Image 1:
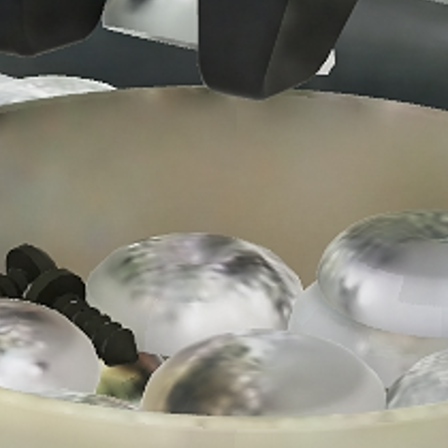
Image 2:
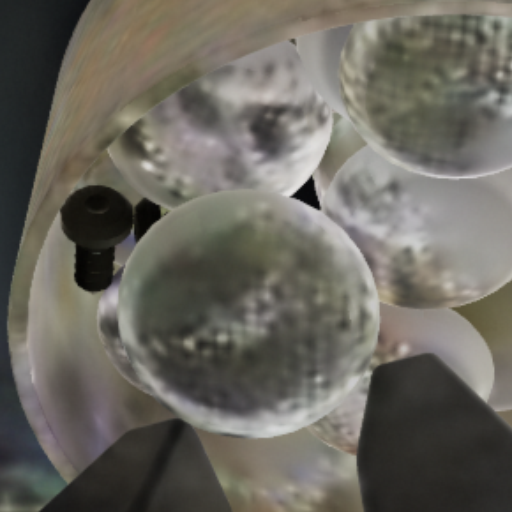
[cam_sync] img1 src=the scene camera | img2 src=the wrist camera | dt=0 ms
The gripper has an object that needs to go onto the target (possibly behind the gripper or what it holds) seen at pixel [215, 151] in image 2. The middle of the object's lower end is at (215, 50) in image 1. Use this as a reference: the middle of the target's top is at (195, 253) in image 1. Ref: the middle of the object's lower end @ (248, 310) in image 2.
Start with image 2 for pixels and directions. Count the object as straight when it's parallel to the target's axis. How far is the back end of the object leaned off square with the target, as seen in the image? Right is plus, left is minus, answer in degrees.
-5°
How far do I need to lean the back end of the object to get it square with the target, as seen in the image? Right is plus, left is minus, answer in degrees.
5°
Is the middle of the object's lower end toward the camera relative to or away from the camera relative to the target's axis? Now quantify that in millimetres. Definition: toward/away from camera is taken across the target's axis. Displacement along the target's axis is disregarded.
Away, 0.6 mm
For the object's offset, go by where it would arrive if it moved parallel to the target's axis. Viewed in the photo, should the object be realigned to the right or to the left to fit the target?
Left
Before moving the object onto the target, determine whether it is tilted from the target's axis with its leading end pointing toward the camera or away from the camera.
Away
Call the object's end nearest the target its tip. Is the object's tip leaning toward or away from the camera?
It's leaning away from the camera.
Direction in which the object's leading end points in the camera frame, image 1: [-0.21, 0.98, 0.02]
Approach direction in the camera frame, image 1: [-0.04, 0.94, 0.35]
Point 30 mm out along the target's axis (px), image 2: (211, 481)
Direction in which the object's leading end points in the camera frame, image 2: [0.11, -0.33, 0.94]
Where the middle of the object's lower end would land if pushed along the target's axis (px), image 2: (247, 158)
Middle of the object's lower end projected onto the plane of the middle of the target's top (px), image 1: (210, 264)
